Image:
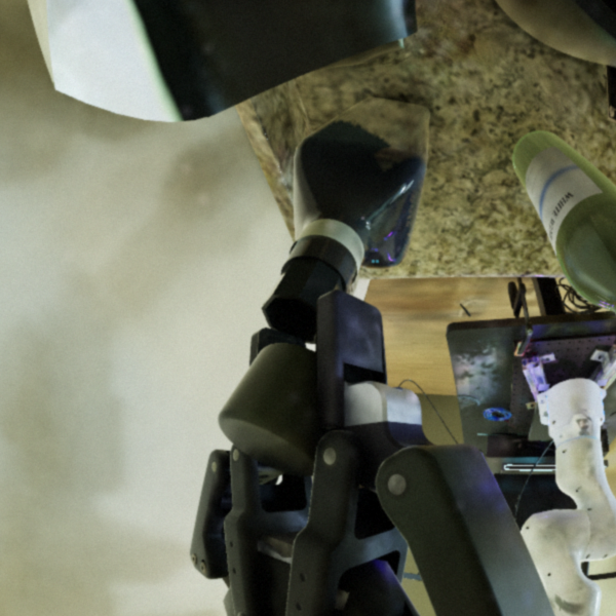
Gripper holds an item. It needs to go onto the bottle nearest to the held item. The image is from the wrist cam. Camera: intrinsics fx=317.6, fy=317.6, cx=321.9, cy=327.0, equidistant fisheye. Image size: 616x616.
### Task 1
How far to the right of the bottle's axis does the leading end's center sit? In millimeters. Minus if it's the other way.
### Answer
11.1

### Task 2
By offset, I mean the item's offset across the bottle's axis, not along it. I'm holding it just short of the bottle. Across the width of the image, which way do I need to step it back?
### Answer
To the left.

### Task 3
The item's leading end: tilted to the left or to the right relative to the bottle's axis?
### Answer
right

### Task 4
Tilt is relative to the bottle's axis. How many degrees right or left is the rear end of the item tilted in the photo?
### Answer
5° left.

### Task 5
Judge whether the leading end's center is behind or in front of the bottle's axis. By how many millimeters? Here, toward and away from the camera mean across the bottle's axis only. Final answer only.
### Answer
5.7 mm in front

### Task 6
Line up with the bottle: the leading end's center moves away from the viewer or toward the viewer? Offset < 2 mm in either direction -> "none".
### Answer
away

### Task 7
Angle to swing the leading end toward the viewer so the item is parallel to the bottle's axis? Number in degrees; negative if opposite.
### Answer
3

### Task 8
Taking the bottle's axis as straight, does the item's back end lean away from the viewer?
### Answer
no

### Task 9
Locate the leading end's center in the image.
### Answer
(303,380)

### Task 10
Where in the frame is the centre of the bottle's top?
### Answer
(294,320)

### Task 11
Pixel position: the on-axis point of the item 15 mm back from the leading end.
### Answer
(283,418)

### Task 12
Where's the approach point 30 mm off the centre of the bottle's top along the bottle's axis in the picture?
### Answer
(260,388)

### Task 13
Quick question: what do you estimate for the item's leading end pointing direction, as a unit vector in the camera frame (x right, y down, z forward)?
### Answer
[0.36, -0.65, 0.67]

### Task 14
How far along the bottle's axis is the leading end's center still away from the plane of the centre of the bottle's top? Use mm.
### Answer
23.9 mm

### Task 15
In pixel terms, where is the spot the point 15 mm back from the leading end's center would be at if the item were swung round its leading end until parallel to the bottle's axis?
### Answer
(286,421)

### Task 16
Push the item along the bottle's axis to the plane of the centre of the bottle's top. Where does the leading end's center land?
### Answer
(326,324)
